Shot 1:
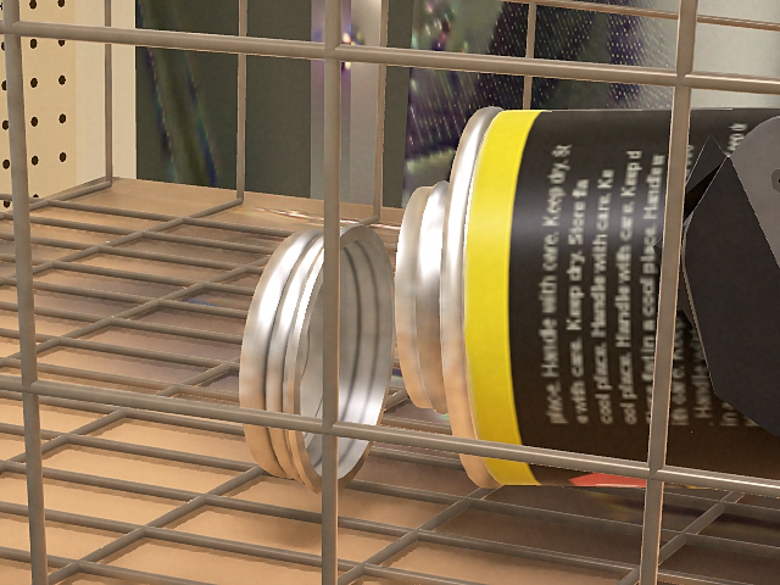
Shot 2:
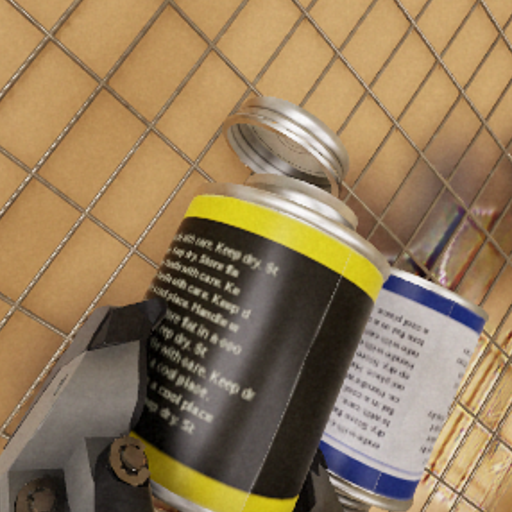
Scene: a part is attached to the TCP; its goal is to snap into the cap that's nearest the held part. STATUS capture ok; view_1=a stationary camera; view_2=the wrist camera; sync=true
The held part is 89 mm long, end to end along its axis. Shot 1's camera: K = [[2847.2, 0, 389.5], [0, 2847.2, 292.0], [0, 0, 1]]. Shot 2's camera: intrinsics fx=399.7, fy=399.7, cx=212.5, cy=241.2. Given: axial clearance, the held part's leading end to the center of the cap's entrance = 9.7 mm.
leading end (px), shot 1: (422, 297)
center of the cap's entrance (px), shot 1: (347, 359)
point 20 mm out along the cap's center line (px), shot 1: (452, 374)
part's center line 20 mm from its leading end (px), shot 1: (531, 297)
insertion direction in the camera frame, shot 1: [-0.93, -0.12, 0.35]
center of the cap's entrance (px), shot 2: (277, 164)
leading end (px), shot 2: (299, 204)
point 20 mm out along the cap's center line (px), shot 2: (247, 209)
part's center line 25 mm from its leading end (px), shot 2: (270, 270)
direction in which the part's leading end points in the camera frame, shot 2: [0.43, -0.89, 0.16]
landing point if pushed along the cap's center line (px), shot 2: (314, 181)
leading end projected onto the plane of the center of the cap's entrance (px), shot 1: (372, 290)

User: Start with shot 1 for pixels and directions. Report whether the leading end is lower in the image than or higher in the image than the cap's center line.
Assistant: higher

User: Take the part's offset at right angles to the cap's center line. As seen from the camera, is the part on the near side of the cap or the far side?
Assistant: far

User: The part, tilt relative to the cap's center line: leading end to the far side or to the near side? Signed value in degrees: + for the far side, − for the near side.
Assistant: -5

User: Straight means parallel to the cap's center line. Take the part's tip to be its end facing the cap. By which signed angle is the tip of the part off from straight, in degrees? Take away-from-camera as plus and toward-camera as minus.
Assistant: -5°

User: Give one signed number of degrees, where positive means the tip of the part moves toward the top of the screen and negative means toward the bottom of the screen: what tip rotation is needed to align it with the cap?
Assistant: 7

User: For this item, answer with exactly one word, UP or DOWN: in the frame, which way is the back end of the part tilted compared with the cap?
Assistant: UP
